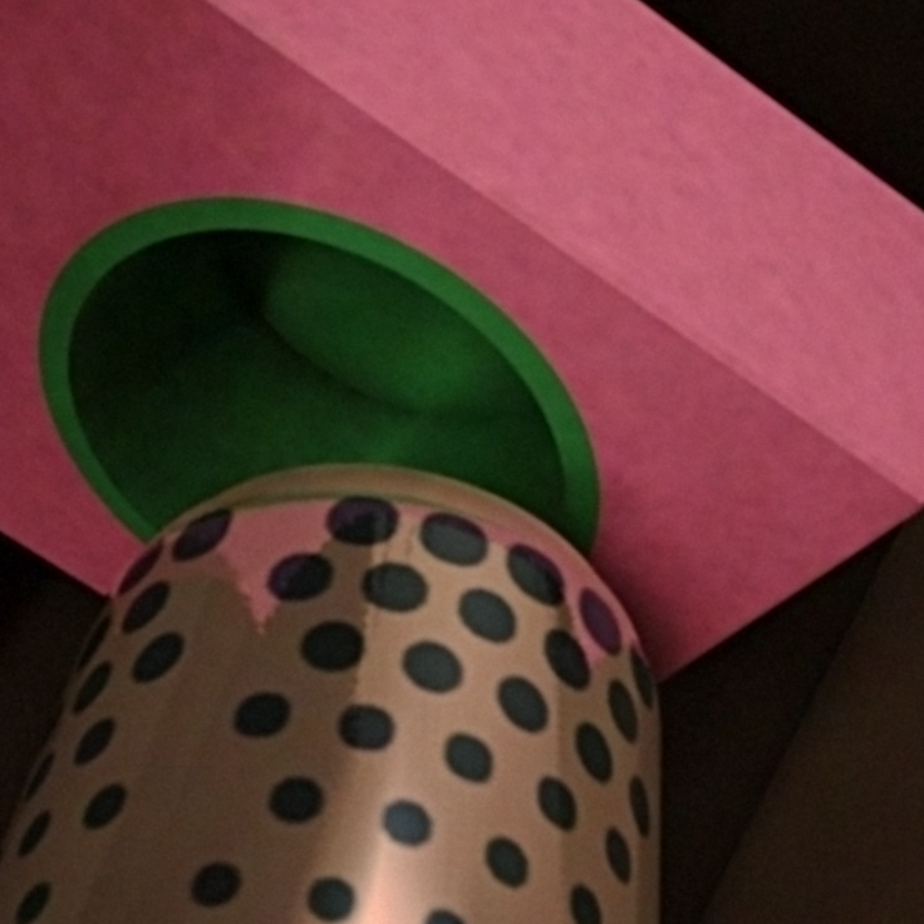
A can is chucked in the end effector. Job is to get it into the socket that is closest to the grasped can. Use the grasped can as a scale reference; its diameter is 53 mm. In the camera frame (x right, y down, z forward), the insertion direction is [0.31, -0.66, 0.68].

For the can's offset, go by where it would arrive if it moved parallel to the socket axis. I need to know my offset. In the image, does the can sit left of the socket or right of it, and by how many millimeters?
Right of it, 15.1 mm
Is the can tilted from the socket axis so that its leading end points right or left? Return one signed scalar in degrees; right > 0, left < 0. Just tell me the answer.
-8.7
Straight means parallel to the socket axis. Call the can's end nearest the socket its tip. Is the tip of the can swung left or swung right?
It's swung left.
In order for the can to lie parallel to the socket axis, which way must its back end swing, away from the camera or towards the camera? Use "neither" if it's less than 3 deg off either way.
Away
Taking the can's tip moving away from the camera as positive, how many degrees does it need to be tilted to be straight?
-5.4°
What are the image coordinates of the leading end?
(385, 633)
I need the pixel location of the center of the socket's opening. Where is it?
(307, 452)
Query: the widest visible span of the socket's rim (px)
533
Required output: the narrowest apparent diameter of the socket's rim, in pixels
352
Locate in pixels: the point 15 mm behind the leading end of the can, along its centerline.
(359, 759)
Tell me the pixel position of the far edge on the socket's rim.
(248, 593)
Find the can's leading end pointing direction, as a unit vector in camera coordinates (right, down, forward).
[0.14, -0.66, 0.74]
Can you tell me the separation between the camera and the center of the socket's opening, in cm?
15.0 cm
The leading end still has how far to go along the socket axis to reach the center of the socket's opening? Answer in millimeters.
17.2 mm
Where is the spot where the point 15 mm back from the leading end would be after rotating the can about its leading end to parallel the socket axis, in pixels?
(331, 758)
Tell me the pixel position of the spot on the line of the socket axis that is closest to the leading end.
(244, 569)
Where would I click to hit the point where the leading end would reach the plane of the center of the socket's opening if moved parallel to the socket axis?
(437, 511)
